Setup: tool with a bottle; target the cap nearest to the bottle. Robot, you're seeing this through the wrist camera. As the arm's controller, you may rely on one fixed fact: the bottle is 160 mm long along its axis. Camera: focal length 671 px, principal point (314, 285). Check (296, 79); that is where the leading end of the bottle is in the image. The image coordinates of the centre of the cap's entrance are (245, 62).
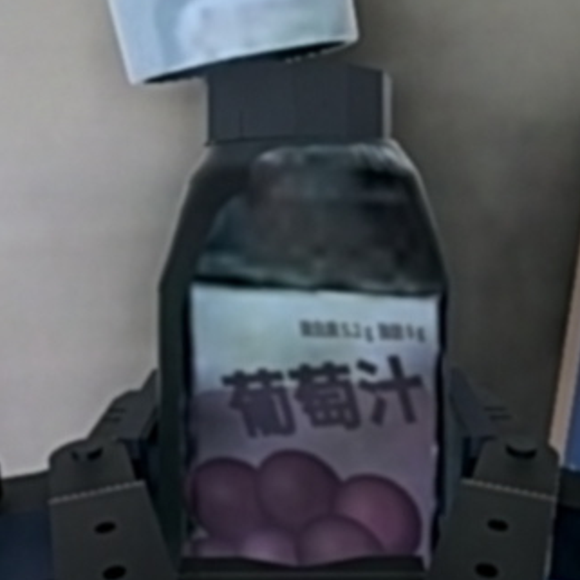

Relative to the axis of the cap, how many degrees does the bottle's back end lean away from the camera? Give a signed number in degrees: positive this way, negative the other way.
-8.0

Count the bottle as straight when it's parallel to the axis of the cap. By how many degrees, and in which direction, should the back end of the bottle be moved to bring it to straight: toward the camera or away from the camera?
8.0°, away from the camera

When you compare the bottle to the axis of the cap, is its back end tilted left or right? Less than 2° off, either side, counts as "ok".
Left

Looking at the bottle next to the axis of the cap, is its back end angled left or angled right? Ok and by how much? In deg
10.4° left

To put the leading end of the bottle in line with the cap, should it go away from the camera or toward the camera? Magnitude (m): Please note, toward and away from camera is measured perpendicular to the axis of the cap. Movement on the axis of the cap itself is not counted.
Unclear from this view: somewhere between 0.0150 m toward and 0.0040 m away. A closer look or another angle would help.

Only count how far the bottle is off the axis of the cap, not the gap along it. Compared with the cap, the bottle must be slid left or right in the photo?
Left

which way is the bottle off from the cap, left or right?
right
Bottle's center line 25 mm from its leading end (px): (297, 207)
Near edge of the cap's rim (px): (239, 54)
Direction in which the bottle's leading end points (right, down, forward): [-0.01, -0.99, -0.12]
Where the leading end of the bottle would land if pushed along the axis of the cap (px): (292, 55)
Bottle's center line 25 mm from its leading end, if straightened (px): (319, 203)
